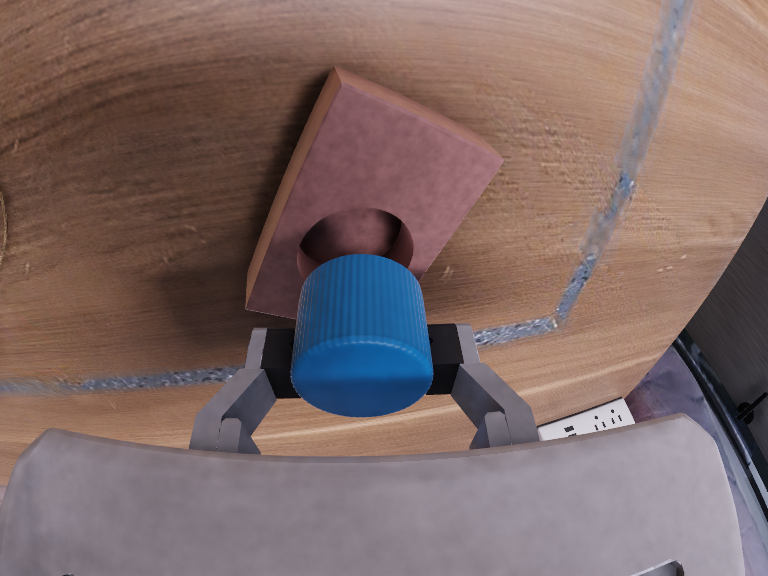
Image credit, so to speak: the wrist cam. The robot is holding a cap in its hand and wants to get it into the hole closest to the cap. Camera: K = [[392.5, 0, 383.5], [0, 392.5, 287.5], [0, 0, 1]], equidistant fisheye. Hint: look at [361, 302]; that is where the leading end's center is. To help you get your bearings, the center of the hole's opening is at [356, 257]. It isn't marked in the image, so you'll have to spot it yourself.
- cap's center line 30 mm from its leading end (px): [361, 375]
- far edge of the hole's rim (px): [365, 297]
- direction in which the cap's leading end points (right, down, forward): [-0.05, -0.68, 0.73]
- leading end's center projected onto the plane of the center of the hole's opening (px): [350, 253]
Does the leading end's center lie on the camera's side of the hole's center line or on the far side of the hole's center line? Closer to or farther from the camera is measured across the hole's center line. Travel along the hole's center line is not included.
camera's side
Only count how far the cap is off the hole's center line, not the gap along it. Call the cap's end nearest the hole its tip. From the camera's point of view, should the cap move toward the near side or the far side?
Toward the far side.
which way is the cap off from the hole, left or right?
left
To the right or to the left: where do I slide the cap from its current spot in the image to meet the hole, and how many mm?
To the right, 2.0 mm
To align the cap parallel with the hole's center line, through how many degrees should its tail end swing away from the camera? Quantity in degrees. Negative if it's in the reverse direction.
3
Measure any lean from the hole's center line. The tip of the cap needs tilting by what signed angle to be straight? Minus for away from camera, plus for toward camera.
+3°
